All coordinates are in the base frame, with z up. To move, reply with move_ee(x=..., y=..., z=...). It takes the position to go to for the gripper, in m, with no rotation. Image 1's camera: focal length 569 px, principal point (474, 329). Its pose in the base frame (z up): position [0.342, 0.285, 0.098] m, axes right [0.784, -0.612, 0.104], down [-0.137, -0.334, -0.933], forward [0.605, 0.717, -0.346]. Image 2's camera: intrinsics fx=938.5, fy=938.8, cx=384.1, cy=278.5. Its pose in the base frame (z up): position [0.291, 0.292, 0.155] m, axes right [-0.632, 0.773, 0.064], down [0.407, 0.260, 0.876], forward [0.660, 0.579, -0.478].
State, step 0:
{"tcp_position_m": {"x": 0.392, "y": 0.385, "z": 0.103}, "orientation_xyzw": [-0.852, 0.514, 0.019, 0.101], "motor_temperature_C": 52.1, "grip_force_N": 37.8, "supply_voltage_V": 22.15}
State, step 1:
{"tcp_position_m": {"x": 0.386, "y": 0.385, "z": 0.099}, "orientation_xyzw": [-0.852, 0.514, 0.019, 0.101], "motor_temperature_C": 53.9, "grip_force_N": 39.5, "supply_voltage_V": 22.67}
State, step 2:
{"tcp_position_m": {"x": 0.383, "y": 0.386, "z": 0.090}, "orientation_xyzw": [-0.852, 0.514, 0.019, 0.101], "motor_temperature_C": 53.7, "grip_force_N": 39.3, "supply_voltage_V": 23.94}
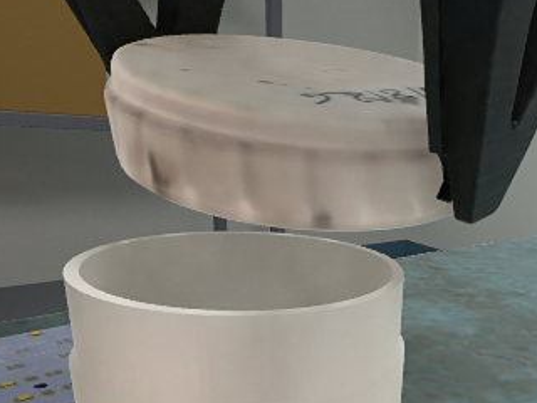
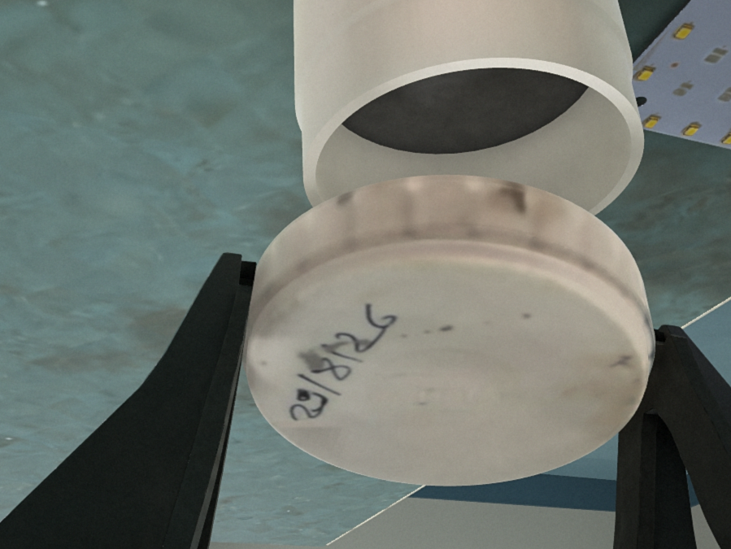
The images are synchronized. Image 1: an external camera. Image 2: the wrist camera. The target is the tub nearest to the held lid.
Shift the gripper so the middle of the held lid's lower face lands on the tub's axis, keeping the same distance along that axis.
move_ee(x=0.369, y=0.381, z=0.090)

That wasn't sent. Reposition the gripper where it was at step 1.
move_ee(x=0.386, y=0.385, z=0.099)

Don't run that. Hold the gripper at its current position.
move_ee(x=0.383, y=0.386, z=0.090)
